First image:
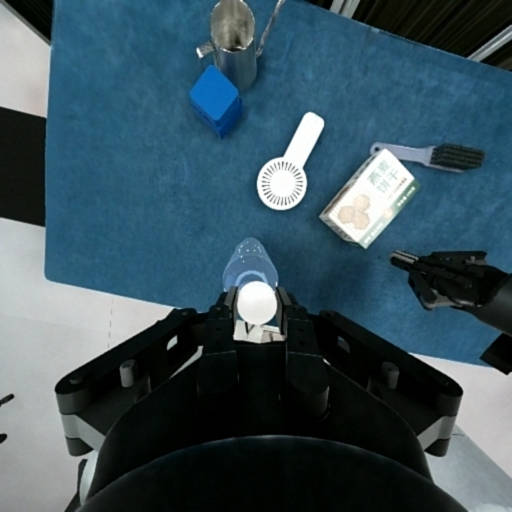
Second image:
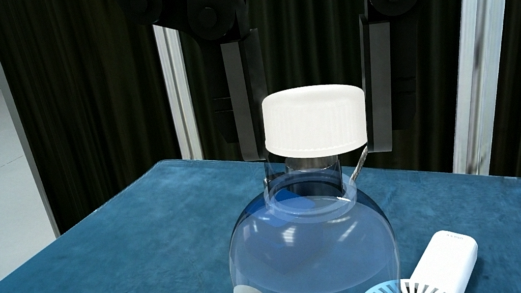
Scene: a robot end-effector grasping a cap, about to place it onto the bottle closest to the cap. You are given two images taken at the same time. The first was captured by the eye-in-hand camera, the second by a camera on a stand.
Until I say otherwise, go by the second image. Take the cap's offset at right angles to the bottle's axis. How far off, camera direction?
4.5 mm too close to the camera.
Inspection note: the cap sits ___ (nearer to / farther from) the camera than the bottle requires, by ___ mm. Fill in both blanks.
Nearer to, 4.5 mm
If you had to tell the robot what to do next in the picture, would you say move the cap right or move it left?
I'd say move it left.
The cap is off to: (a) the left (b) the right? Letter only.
b
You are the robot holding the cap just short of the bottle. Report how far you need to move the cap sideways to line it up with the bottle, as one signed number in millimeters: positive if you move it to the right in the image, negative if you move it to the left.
-3.6 mm
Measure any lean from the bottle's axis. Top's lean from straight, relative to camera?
6° away from the camera.
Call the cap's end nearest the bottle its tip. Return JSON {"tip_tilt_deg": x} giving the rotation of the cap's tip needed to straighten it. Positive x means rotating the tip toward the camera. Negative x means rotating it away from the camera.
{"tip_tilt_deg": -6}
